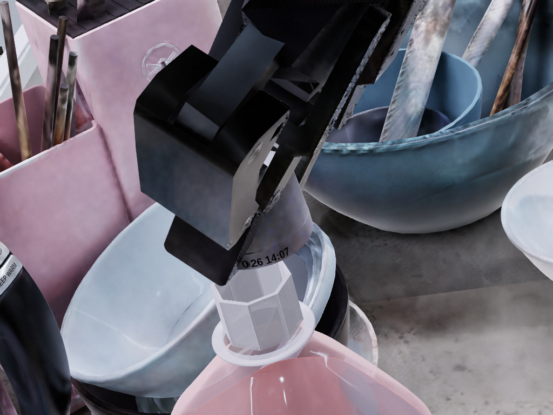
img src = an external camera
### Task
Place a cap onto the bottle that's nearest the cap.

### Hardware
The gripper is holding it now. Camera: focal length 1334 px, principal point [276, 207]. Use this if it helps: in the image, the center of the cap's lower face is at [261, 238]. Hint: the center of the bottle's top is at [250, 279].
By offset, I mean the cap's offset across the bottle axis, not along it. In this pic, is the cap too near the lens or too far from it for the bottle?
Too near

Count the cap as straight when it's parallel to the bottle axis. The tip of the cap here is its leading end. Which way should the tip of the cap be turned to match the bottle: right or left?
Left

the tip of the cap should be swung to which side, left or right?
left
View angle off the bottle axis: 55.1°
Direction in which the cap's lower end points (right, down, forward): [0.25, 0.82, 0.52]
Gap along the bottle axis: 22 mm
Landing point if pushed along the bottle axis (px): [277, 297]
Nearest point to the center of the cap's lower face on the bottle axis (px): [233, 221]
